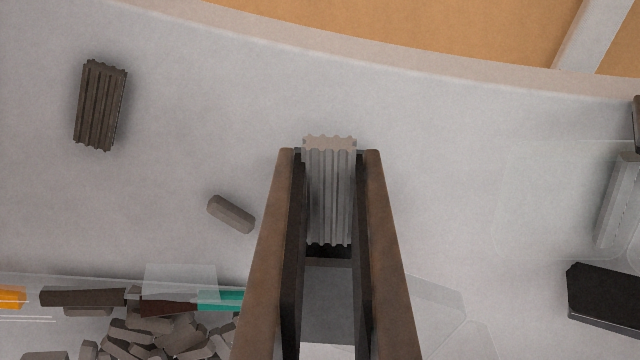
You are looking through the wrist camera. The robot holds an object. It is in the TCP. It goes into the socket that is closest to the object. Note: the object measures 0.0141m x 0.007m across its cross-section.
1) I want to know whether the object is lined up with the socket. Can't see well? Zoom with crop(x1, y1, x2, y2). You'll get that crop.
crop(180, 80, 430, 330)
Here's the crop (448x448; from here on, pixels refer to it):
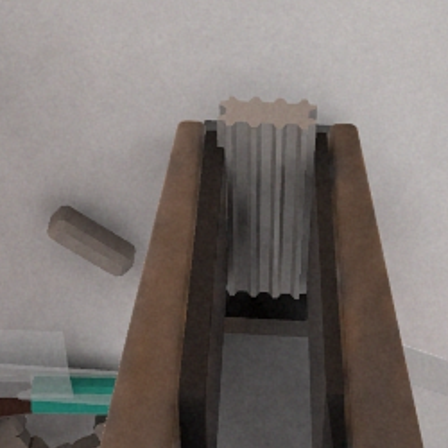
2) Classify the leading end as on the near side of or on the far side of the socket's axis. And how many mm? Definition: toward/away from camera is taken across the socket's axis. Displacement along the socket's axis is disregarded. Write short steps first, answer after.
Leading end at [264, 281], socket at [265, 298]
Gap along the axis ≈ 7.3 mm
Pushed straight in, it lands at [264, 312]
Its miss has a component of 14.0 px to the near side
Scale that way ≈ 4.1 px/mm
Offset = 14.0 / 4.1 = 3.4 mm
Final answer: near side, 3.4 mm
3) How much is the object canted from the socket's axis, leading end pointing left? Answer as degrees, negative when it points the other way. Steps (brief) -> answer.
Leading end at [264, 281]
30 mm back along its center line: [266, 144]
If it were straight, that would be at [264, 135]
The difference has a component of 2.6 px right
At about 6.75 px/mm, that's 2.6 / 6.75 = 0.4 mm
Its back end leans asin(0.4 / 30) = 1° that way, so its leading end points left
Final answer: 1
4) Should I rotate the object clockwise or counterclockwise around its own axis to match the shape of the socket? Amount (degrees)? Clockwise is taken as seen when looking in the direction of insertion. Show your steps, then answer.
Across its leading end, its midline runs from [222, 279] to [306, 283]
Matched to the socket, that would run from [223, 278] to [306, 284]
So it's rolled about 1° counterclockwise
Final answer: clockwise, 1°
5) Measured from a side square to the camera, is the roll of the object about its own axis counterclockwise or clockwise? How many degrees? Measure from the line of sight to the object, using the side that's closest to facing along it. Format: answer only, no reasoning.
clockwise, 3°
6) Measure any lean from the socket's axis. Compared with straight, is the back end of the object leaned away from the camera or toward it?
Toward the camera
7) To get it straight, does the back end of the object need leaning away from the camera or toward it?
Away from the camera
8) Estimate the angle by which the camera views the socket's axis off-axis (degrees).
45°
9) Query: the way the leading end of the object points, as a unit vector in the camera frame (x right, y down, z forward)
[0.00, 0.74, 0.67]
